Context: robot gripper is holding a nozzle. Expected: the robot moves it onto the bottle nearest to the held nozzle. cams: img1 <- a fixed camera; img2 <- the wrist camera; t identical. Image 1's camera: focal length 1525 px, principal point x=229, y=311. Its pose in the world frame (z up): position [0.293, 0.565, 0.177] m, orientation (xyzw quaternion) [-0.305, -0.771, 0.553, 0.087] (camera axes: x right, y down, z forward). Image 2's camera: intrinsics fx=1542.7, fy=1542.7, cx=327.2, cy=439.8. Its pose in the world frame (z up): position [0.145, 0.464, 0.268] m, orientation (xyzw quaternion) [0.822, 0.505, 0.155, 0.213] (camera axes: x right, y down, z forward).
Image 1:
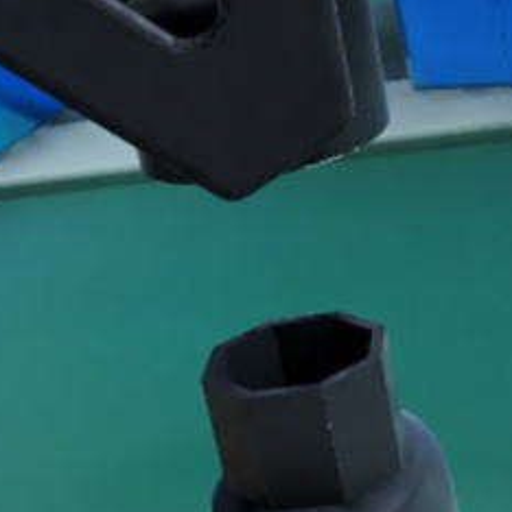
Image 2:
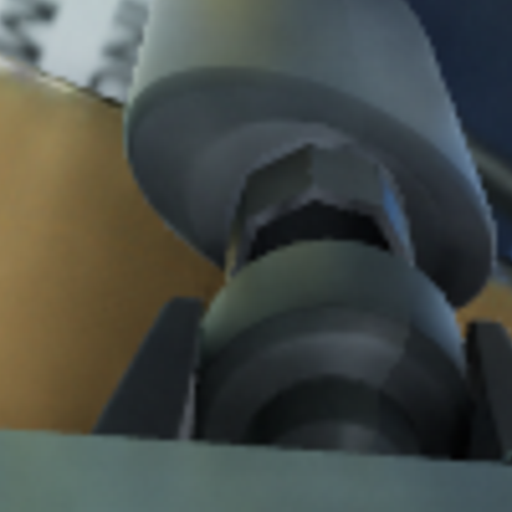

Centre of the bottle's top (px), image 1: x=293, y=352
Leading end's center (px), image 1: x=265, y=144
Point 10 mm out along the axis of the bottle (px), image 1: x=276, y=268
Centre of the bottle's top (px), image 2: x=321, y=276
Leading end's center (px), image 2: x=329, y=362
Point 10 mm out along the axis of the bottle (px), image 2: x=324, y=315
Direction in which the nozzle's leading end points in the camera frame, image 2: [-0.01, -0.51, 0.86]
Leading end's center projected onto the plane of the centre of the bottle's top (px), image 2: x=321, y=263
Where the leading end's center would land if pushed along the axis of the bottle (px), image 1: x=307, y=349
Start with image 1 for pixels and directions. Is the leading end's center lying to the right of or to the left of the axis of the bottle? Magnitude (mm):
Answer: Right, 2 mm
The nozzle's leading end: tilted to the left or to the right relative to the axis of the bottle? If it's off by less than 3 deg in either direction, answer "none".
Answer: none
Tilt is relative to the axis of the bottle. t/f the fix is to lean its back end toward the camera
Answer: true
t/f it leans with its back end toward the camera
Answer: false
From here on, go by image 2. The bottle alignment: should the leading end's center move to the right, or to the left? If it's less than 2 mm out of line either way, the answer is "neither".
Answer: neither
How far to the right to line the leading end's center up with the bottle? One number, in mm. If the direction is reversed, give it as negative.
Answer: 0
